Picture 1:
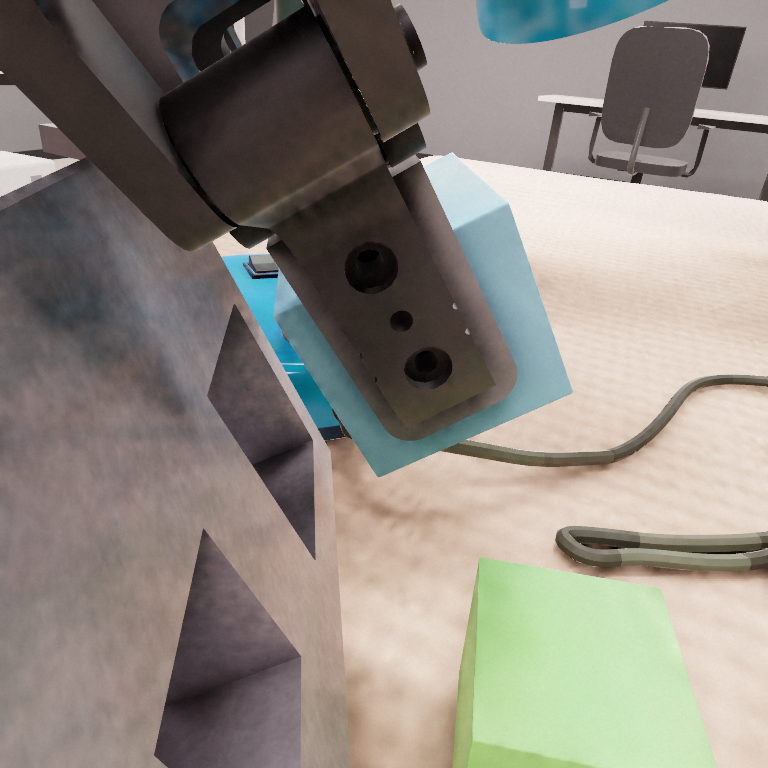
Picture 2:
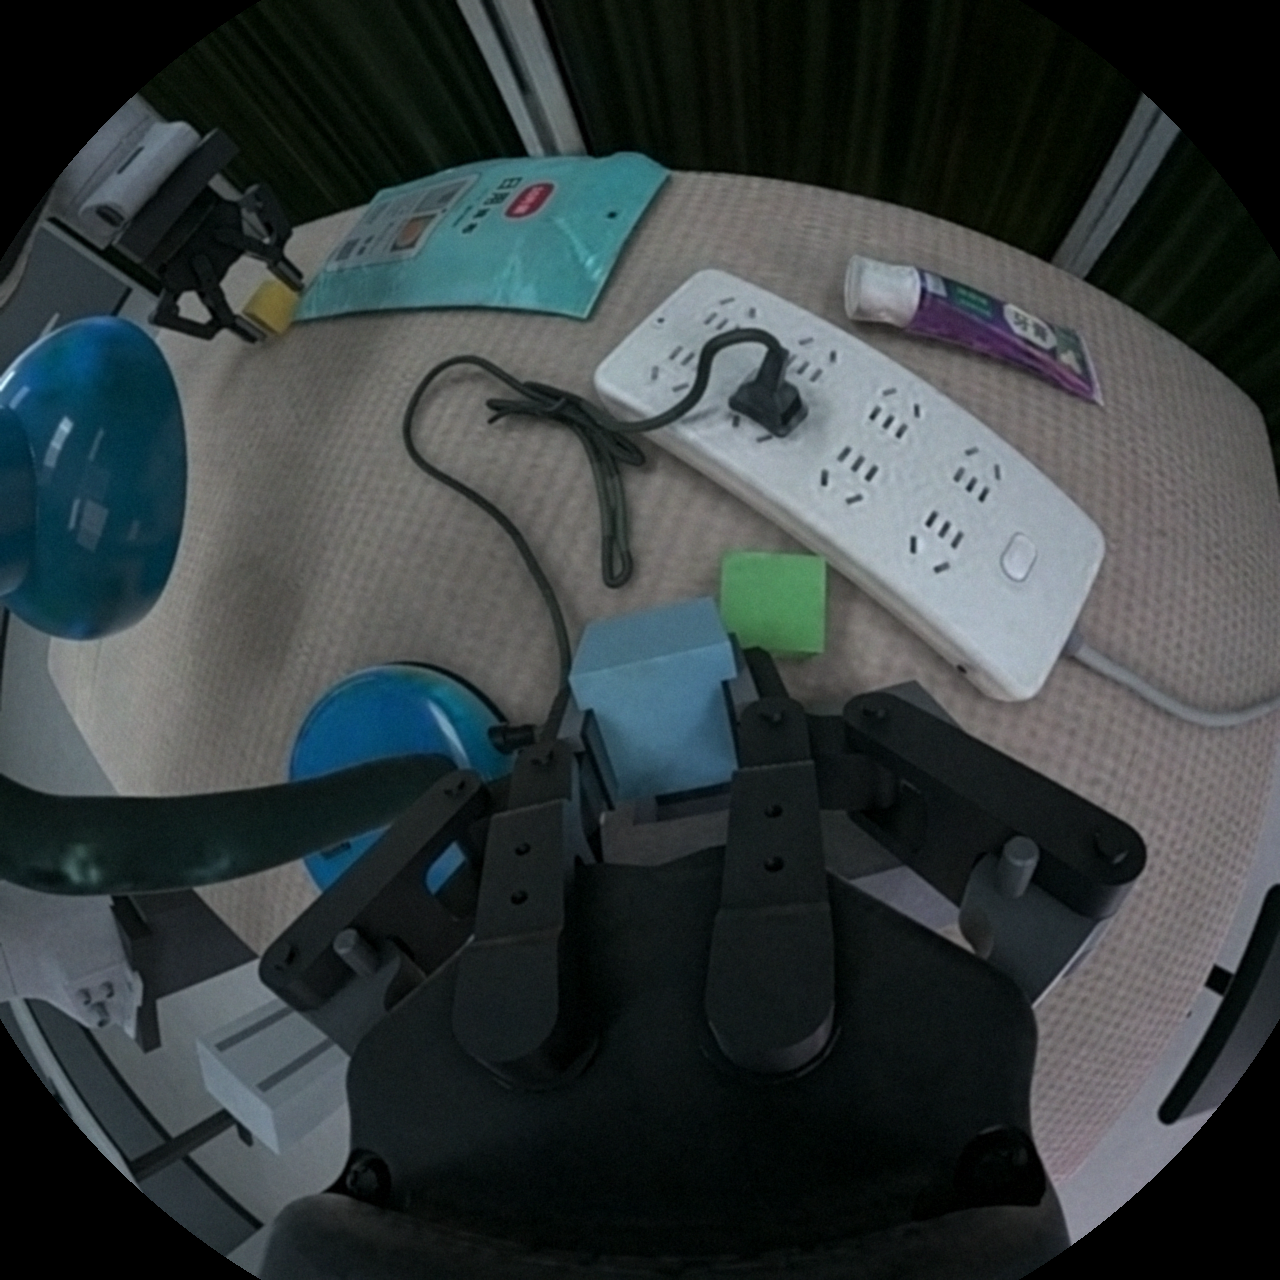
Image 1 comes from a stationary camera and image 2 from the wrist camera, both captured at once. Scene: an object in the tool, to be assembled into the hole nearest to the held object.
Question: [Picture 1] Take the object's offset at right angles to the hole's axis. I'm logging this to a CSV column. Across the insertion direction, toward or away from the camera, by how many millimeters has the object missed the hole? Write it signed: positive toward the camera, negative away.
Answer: 1.4

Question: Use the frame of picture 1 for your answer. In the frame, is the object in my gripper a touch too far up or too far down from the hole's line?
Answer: up

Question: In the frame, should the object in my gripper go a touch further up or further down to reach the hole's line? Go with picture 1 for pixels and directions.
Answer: down

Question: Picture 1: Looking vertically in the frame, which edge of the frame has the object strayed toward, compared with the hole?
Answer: The top edge

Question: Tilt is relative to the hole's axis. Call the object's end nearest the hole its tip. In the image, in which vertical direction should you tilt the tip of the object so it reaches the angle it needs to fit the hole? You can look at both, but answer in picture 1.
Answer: Up

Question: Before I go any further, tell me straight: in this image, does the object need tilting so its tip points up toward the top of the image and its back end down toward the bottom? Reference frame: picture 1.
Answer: Yes

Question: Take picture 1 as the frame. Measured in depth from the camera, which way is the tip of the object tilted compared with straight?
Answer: Away from the camera
